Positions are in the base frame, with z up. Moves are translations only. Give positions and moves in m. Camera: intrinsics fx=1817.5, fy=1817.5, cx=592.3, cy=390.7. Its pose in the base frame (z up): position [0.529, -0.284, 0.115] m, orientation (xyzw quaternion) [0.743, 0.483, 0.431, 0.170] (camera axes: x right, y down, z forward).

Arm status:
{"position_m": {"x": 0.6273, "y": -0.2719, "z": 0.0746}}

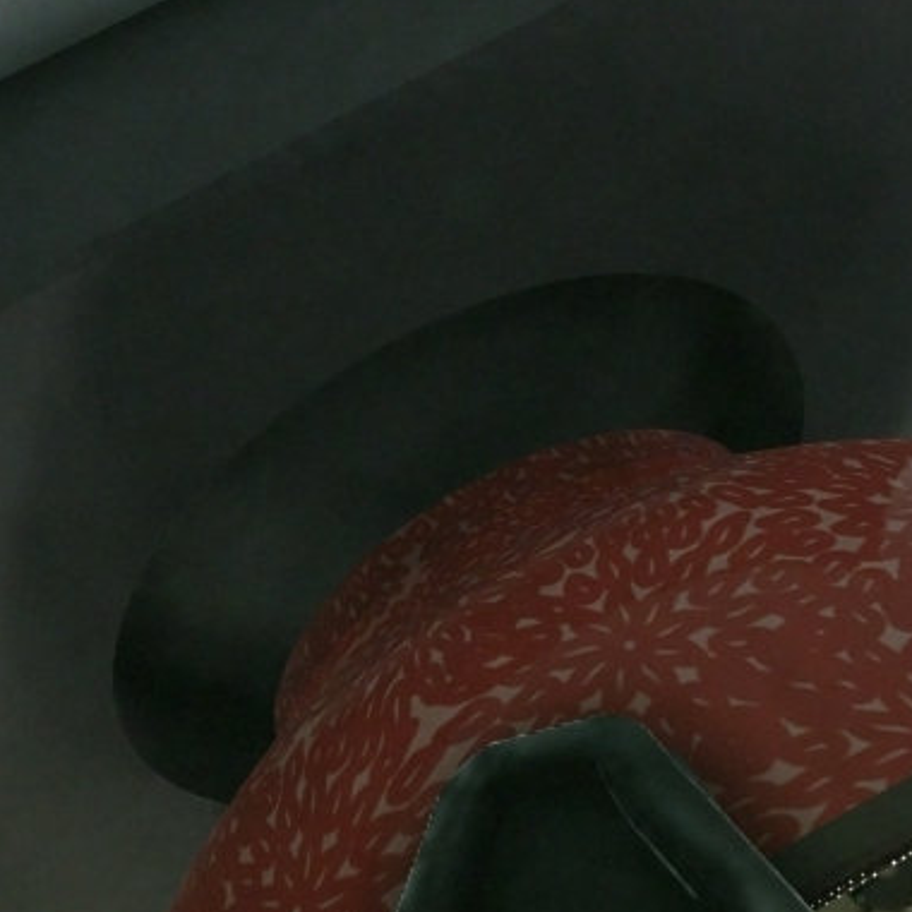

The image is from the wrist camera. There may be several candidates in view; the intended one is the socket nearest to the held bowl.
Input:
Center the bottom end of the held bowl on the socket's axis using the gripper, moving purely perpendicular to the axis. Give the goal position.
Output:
{"x": 0.6231, "y": -0.2729, "z": 0.0746}
